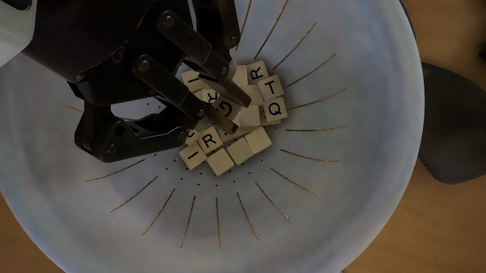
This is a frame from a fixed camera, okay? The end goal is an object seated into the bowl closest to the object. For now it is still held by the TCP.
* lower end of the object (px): [224, 111]
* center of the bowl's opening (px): [210, 106]
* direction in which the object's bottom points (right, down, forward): [0.04, 0.15, 0.99]
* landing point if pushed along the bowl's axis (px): [224, 113]
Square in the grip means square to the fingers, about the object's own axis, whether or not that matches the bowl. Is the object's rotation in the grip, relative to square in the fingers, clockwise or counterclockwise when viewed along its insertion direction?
Clockwise
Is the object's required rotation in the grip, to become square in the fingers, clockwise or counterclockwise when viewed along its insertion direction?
Counterclockwise
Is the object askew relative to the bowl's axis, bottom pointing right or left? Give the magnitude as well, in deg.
Hard to tell from this view: somewhere between 9 degrees left and 28 degrees right. A closer look or another angle would help.
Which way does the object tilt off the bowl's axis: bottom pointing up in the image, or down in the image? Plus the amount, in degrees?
Unclear from this view: somewhere between 18 degrees up and 20 degrees down. A closer look or another angle would help.
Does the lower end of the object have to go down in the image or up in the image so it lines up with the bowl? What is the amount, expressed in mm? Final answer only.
up, 5.2 mm
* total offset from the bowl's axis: 11.8 mm
